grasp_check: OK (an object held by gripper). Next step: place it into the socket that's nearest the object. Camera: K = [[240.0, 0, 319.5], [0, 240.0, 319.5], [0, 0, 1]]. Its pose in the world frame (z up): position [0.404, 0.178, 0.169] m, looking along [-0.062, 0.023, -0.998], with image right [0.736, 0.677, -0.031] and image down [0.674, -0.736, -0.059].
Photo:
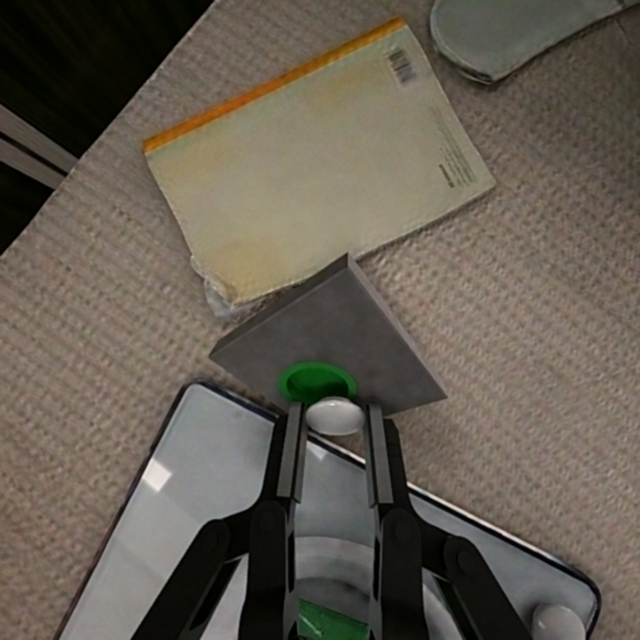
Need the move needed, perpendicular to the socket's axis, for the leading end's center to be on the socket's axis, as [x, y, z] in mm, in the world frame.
[-12.6, 0.0, 6.8]

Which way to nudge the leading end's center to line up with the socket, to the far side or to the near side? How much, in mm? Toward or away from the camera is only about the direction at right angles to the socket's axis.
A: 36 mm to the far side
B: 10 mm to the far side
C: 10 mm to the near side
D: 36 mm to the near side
C

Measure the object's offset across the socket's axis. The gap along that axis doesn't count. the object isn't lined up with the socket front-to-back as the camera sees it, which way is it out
back, away from the camera

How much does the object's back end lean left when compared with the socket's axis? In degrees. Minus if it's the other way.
-2

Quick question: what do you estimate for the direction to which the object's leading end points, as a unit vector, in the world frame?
[-0.42, 0.52, -0.74]

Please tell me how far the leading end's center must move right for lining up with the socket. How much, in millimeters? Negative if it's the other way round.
-10

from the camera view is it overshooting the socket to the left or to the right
to the right
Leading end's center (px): (335, 407)
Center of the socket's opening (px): (317, 388)
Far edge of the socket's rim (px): (316, 405)
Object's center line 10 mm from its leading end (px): (335, 426)
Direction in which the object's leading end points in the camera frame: [0.06, -0.63, 0.78]
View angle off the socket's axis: 55°
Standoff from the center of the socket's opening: 3 mm
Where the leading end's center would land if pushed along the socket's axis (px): (335, 402)
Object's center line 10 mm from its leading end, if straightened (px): (334, 426)
